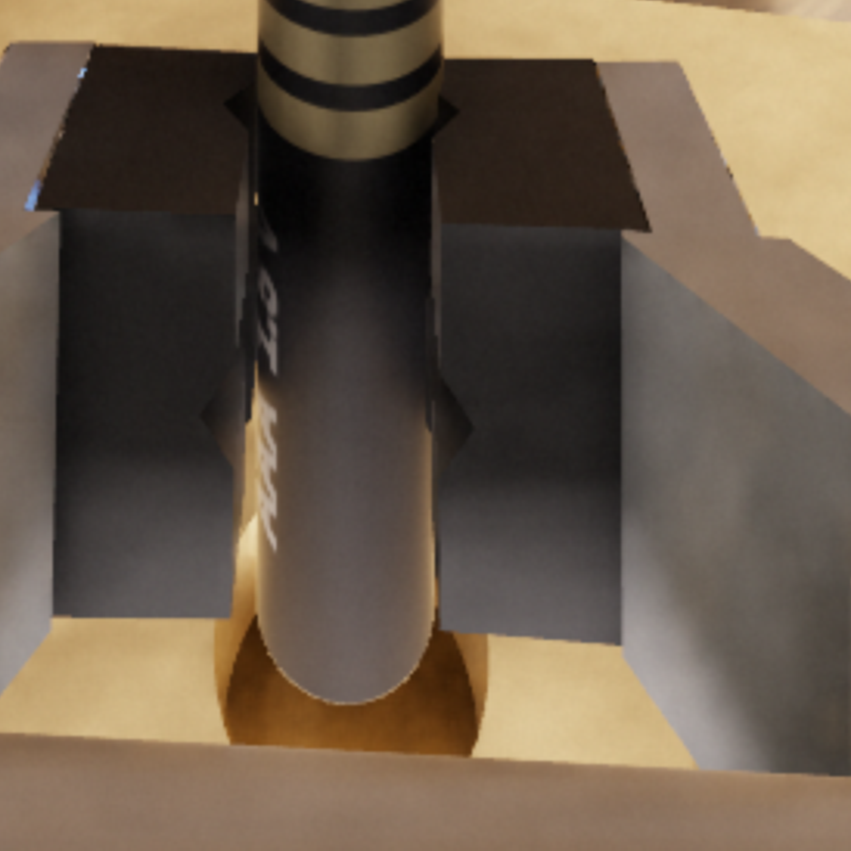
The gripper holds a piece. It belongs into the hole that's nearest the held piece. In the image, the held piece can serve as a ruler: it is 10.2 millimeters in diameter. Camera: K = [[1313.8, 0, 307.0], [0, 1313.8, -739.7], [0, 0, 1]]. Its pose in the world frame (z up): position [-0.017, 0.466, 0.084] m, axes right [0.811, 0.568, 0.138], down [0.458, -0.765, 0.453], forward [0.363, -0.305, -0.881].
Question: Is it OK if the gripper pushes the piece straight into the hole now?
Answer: Not yet. Tilt the piece's tail end 22° toward the camera, pivoting on its leading end. Then guide it straight in.
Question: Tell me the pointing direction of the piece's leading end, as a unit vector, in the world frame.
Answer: [0.49, -0.79, 0.37]
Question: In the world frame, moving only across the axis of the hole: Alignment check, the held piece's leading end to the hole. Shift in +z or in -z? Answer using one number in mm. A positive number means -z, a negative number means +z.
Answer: -0.3
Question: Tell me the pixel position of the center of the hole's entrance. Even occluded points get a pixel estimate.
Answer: (350, 638)
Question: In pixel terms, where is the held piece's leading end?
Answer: (345, 604)
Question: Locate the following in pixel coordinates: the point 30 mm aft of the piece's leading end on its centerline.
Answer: (348, 116)
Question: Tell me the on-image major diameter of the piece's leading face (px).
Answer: 199 px
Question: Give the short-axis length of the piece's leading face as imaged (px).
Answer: 177 px
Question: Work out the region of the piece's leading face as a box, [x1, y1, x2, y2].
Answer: [256, 512, 433, 710]
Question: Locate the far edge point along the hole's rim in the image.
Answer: (351, 464)
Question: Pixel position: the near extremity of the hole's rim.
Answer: (350, 849)
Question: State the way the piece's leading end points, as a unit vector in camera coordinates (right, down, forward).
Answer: [0.00, 1.00, 0.10]
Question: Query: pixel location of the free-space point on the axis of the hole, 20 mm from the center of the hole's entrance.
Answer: (351, 481)
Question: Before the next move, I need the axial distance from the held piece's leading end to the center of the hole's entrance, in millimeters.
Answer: 3.9 mm
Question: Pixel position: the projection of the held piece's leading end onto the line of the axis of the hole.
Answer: (351, 611)
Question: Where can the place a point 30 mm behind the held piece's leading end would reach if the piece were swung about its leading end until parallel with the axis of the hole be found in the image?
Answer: (345, 336)
